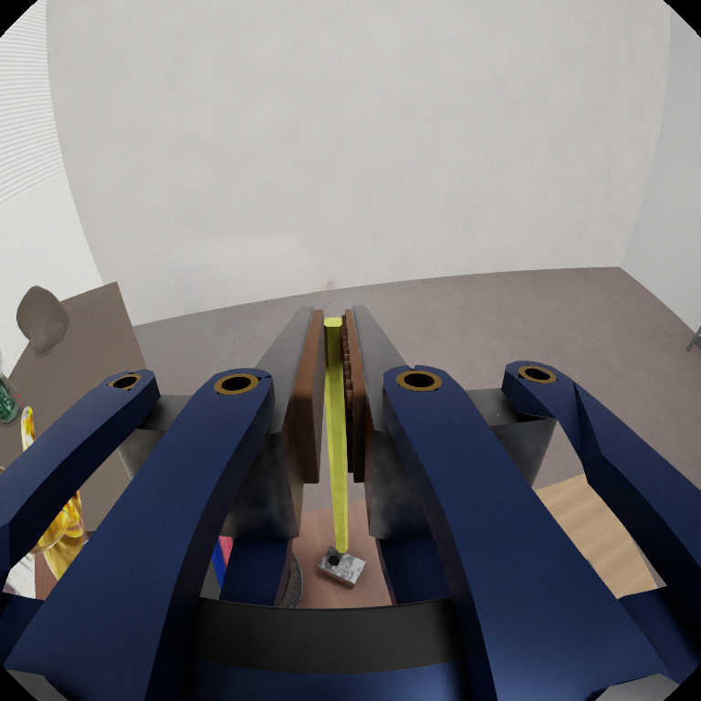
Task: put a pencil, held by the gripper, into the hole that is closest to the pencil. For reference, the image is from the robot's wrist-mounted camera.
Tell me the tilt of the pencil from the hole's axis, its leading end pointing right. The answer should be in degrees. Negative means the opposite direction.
0
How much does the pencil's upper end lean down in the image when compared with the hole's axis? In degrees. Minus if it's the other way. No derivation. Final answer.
-12
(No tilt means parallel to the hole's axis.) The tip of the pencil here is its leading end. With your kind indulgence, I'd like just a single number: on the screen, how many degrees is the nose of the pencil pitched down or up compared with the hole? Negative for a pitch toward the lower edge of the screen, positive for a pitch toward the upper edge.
-12°
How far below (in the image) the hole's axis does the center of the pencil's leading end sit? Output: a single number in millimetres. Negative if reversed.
-3
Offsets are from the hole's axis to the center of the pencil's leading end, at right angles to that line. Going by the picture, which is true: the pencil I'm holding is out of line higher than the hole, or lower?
higher
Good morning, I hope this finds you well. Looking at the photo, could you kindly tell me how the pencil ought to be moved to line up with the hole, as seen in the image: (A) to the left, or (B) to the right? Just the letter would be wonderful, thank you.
A
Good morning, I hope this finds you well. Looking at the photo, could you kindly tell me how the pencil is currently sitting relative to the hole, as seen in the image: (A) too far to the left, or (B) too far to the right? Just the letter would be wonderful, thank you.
B
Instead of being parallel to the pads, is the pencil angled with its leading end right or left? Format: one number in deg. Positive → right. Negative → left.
0
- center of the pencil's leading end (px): (342, 555)
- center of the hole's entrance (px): (333, 560)
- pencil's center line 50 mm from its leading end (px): (340, 520)
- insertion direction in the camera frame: [0.00, 0.74, 0.68]
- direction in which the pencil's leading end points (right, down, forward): [0.00, 0.86, 0.51]
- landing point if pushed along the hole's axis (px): (342, 556)
